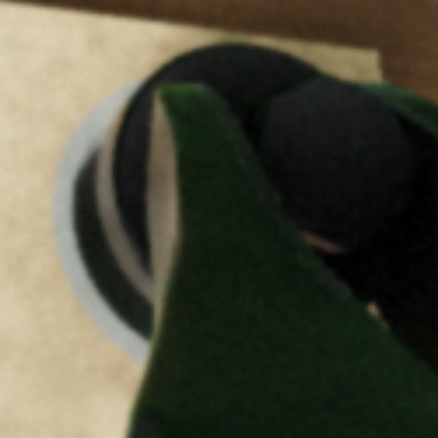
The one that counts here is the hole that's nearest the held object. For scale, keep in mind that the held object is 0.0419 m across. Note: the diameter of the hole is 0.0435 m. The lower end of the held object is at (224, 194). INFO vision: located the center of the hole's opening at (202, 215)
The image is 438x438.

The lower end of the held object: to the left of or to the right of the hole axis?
Right
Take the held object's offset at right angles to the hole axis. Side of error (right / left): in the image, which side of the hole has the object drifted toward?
Right
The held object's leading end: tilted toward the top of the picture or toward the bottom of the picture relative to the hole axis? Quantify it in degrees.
Up, 6.8 degrees
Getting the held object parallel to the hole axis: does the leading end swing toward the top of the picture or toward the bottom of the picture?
Down
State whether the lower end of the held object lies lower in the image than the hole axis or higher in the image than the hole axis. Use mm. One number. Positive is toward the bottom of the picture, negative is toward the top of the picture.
-2.0
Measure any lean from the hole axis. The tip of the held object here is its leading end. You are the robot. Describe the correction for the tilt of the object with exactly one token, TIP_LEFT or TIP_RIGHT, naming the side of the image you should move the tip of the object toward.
TIP_RIGHT
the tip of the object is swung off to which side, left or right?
left
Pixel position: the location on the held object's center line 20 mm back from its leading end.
(267, 179)
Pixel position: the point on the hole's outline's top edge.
(183, 89)
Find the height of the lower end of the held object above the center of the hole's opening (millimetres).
6.6 mm
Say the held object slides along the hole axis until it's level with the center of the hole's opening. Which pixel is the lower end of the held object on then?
(216, 203)
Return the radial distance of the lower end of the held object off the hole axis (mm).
3.4 mm
